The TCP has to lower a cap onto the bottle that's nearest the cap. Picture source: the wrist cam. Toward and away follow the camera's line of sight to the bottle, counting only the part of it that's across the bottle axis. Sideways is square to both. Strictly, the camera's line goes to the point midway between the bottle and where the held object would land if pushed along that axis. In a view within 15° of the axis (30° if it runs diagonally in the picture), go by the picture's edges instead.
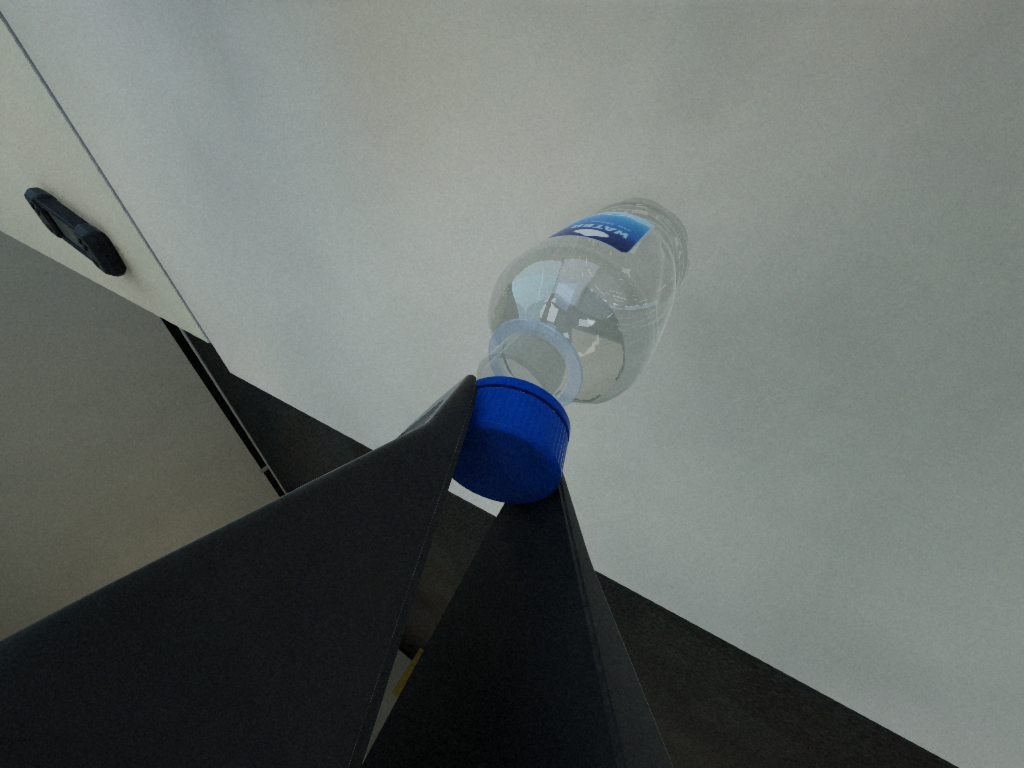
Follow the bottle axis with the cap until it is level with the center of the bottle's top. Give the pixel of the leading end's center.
[529, 400]
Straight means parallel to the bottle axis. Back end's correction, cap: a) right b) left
b
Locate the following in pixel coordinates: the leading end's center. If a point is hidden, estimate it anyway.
[511, 421]
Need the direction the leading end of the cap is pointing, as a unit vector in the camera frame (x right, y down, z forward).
[0.25, -0.64, 0.73]
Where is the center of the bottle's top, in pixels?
[511, 390]
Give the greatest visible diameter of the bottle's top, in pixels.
85
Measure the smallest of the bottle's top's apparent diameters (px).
57
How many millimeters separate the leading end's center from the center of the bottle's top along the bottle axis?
9.6 mm
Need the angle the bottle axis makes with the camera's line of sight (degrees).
48
